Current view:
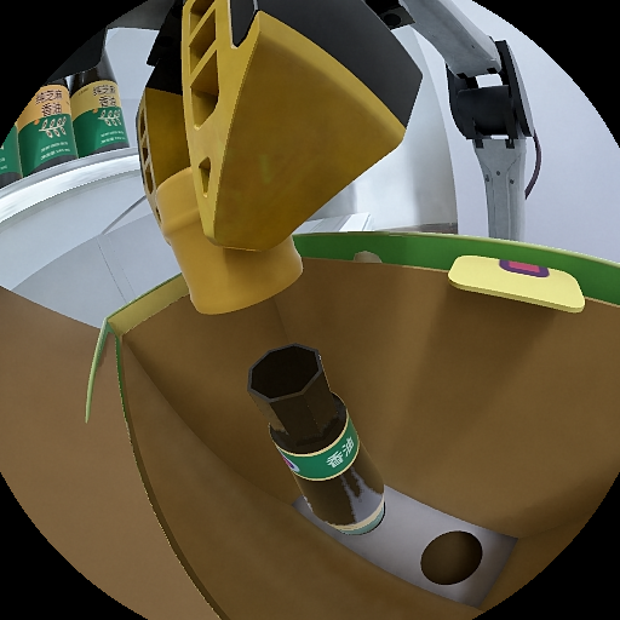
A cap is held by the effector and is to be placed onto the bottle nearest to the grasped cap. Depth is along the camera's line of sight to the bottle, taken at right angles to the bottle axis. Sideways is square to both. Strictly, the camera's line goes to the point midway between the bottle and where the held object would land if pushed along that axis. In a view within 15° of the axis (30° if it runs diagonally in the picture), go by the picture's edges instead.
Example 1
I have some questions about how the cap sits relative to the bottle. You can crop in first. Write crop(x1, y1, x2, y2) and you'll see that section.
crop(130, 210, 380, 460)
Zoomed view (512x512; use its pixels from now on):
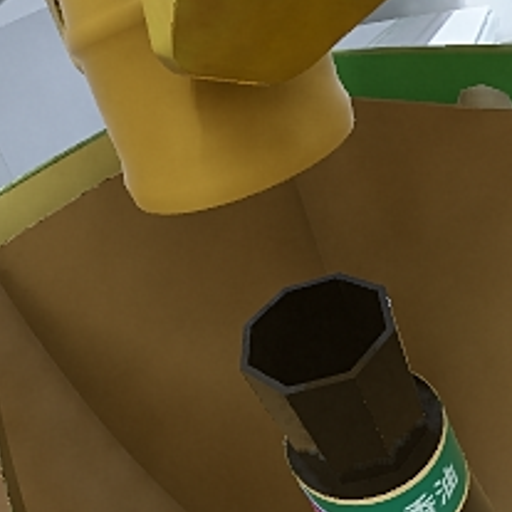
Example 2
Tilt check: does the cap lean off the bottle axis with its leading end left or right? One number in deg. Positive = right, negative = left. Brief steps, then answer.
Leading end at (240, 150)
10 mm back along its center line: (217, 85)
If it were straight, that would be at (216, 86)
The difference has a component of 1.2 px right
At about 7.27 px/mm, that's 1.2 / 7.27 = 0.2 mm
Its rear end leans asin(0.2 / 10) = 1° that way, so its leading end points left
Final answer: -1
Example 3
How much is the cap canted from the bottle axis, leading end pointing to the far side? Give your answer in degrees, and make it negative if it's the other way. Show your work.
If it were straight, the cap would be seen about 71° from end-on
It's seen about 72° from end-on
Its rear end leans 72 - 71 = 1° to the far side, so its leading end points to the near side
Final answer: -1
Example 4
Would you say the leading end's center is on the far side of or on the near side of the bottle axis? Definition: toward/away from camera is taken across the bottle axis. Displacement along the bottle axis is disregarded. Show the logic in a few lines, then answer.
Leading end at (240, 150), bottle at (313, 327)
Gap along the axis ≈ 31.5 mm
Pushed straight on, it lands at (308, 310)
Its miss has a component of 17.3 px to the far side
Scale that way ≈ 3.73 px/mm
Offset = 17.3 / 3.73 = 4.6 mm
Final answer: Far side
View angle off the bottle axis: 49°
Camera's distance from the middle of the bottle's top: 8.3 cm
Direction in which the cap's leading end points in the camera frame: [0.24, 0.85, 0.48]
